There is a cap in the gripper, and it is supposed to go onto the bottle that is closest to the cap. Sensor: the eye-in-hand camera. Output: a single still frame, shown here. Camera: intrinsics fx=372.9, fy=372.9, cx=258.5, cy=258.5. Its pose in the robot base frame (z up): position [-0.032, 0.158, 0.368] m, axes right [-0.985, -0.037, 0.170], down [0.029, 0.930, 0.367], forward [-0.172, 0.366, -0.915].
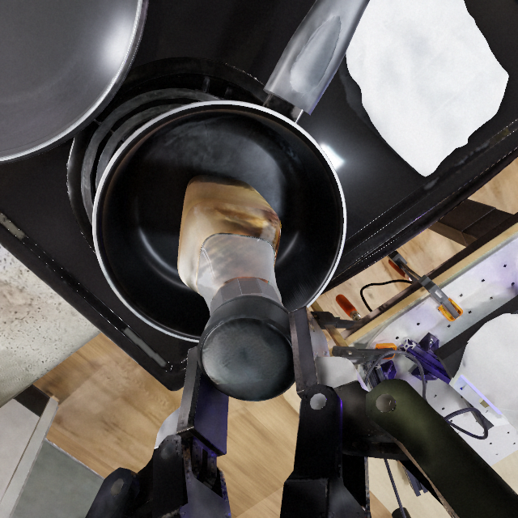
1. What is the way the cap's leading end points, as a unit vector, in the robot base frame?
[-0.28, 0.07, -0.96]
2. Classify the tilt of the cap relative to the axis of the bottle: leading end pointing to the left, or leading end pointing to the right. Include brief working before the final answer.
Leading end at [253, 335]
10 mm back along its center line: [250, 348]
If it were straight, that would be at [257, 349]
The difference has a component of 6.3 px to the left
At about 2.52 px/mm, that's 6.3 / 2.52 = 2.5 mm
Its back end leans asin(2.5 / 10) = 14° that way, so its leading end points to the right
Answer: right
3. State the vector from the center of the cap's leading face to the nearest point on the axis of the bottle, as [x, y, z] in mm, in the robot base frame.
[0.1, -0.1, 0.0]
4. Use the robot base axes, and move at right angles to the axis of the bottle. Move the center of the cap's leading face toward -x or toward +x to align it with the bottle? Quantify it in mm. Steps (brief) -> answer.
Move to the right ≈ -0.1 mm, along [-0.97, -0.26, 0.00]
Move further from the camera ≈ -0.1 mm, along [-0.26, 0.97, 0.00]
x: -0.1 × -0.97 + -0.1 × -0.26 = 0.1 mm
Answer: +x, 0.1 mm
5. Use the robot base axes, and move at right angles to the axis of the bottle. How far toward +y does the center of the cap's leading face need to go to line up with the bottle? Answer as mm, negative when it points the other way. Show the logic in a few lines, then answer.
Move to the right ≈ -0.1 mm, along [-0.97, -0.26, 0.00]
Move further from the camera ≈ -0.1 mm, along [-0.26, 0.97, 0.00]
y: -0.1 × -0.26 + -0.1 × 0.97 = -0.1 mm
Answer: -0.1
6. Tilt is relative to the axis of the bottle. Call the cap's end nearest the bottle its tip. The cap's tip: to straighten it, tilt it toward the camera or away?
Toward, by 8°.
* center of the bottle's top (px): [250, 327]
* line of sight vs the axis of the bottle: 33°
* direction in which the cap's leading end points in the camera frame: [0.11, -0.29, 0.95]
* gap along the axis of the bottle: 6.2 mm
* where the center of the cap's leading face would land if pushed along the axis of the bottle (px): [251, 328]
